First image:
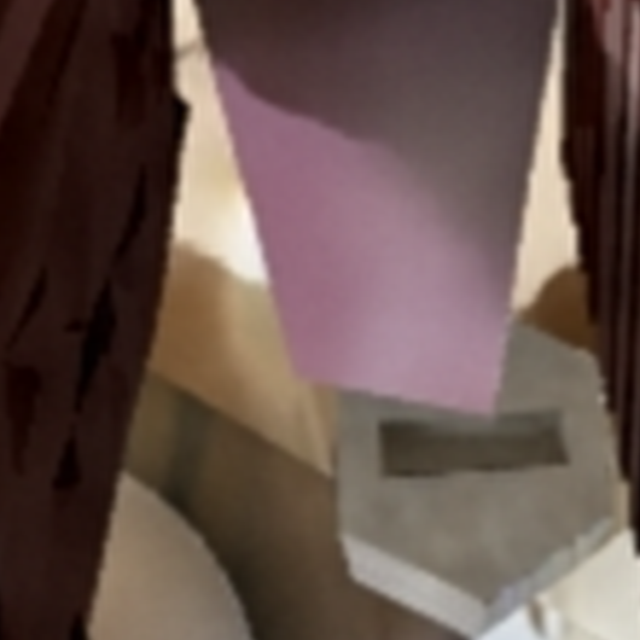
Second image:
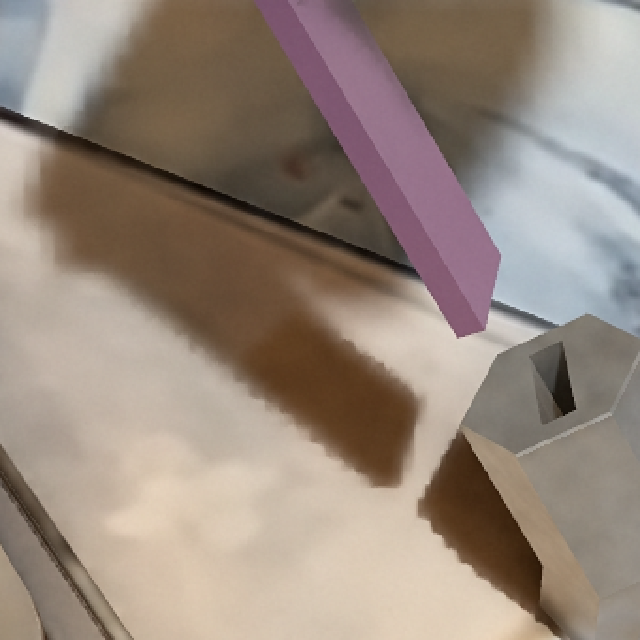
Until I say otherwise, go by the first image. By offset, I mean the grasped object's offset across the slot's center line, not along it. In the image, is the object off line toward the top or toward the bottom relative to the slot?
Toward the top
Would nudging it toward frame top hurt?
Yes
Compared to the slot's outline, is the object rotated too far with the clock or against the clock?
with
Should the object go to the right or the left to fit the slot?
It should go to the right.
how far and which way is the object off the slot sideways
8 mm left
